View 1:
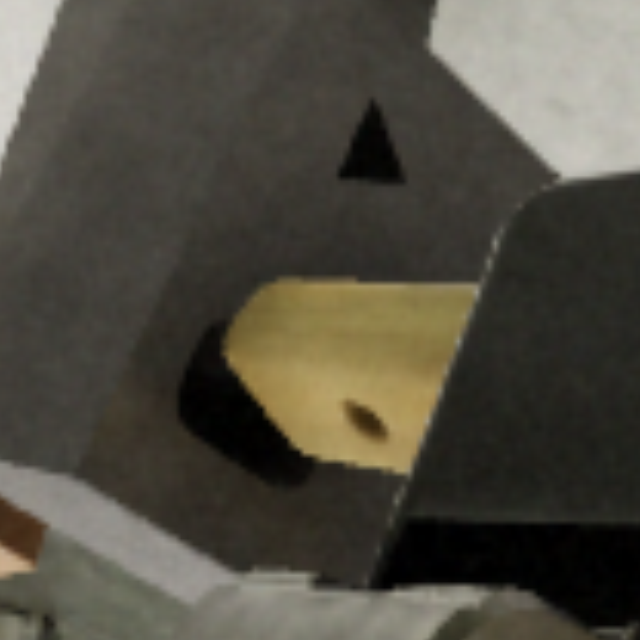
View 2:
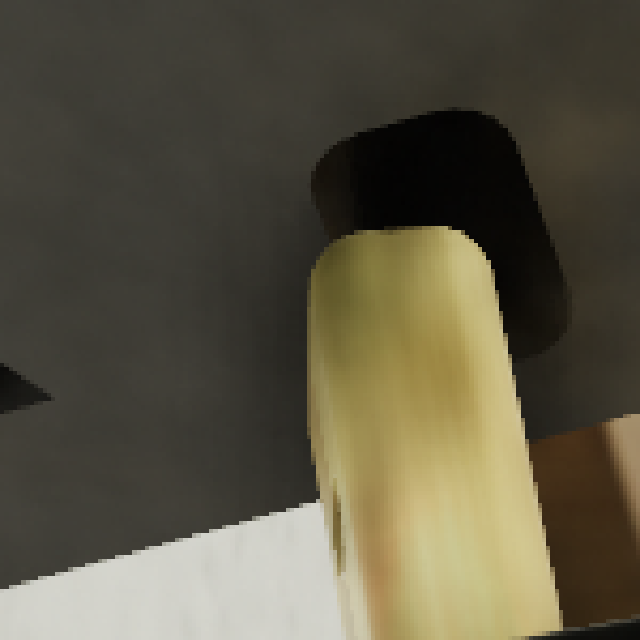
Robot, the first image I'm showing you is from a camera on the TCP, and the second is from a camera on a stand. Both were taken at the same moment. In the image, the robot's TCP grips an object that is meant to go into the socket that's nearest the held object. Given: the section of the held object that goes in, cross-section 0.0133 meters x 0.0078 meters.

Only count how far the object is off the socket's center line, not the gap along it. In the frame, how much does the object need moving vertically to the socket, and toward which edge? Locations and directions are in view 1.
3 mm, toward the bottom edge

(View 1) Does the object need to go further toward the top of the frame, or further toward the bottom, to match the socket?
Further toward the bottom

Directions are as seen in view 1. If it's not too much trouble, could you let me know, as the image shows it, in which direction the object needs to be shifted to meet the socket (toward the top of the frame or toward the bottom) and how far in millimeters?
Toward the bottom of the frame, 3 mm

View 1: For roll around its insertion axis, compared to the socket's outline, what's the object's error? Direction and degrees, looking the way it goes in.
Clockwise 16.6°

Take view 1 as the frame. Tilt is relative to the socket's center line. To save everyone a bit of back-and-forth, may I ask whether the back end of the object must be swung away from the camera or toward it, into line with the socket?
Away
